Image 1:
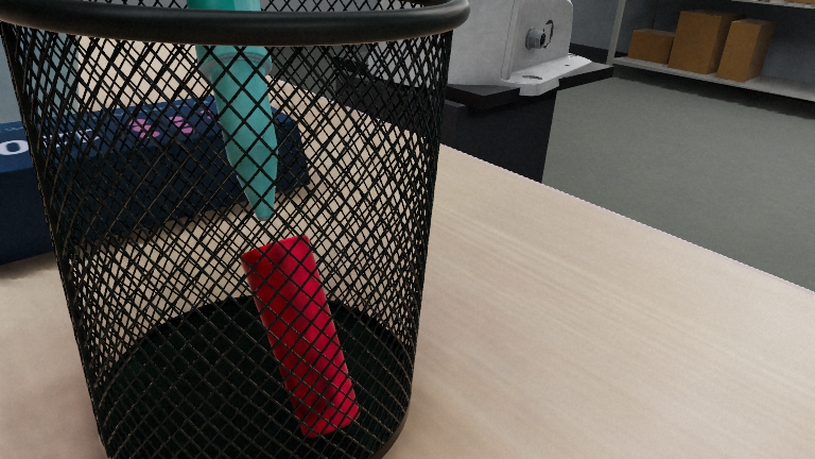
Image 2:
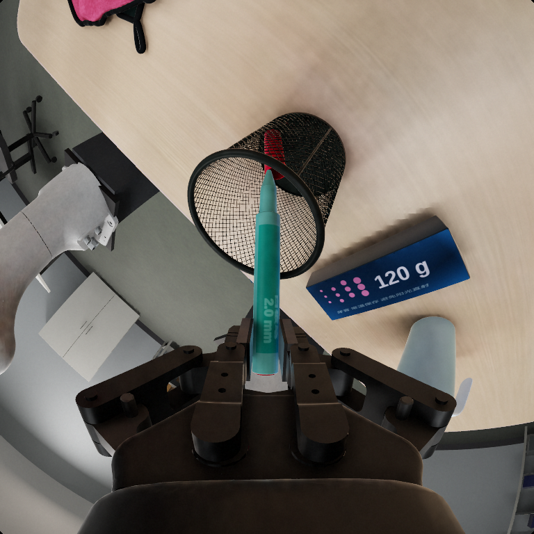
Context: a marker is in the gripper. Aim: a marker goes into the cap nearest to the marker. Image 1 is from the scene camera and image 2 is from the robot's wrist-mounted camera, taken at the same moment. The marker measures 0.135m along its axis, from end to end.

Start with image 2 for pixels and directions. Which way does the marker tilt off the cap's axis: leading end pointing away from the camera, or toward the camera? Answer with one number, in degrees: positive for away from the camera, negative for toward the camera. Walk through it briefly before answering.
Leading end at (268, 170)
50 mm back along its center line: (267, 237)
If it were straight, that would be at (272, 233)
The difference has a component of 4.5 px away from the camera
At about 0.69 px/mm, that's 4.5 / 0.69 = 6.5 mm
Its back end leans asin(6.5 / 50) = 7° that way, so its leading end points toward the camera
Answer: -7

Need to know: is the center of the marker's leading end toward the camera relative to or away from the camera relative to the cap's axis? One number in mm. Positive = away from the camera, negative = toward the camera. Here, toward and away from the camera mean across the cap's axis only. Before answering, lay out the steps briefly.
Image 2: leading end at (268, 170), cap at (275, 173)
Image 1: leading end at (265, 219), cap at (273, 245)
Let g be the gap along the axis, d the offset away from image 2's camera, and s the offset to the right in image 2
s ≈ -4.7 mm
In image 2 it looks -2.5 mm out along the axis: 0.78 g + 0.63 d + 0.01 s = -2.5
In image 1 it looks 5.8 mm out along the axis: 1.0 g - 0.09 d - 0.04 s = 5.8
Solving: g = 4.7 mm, d = -9.8 mm
Answer: -9.8

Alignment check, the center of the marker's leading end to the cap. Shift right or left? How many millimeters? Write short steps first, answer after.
Leading end at (268, 170), cap at (275, 173)
Gap along the axis ≈ 4.8 mm
Pushed straight in, it lands at (268, 165)
Its miss has a component of 6.5 px left
Scale that way ≈ 1.37 px/mm
Offset = 6.5 / 1.37 = 4.7 mm
Answer: Right, 4.7 mm
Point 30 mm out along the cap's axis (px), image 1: (234, 125)
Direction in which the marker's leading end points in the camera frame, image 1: [0.23, 0.96, -0.16]
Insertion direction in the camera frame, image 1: [0.32, 0.95, -0.05]
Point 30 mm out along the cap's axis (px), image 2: (278, 207)
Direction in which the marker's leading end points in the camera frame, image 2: [0.02, -0.98, 0.19]
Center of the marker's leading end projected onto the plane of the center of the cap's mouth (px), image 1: (272, 240)

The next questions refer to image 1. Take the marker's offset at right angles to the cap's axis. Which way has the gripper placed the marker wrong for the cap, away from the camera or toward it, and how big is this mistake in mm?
Toward the camera, 10.9 mm.

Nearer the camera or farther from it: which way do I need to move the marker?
Farther from it.
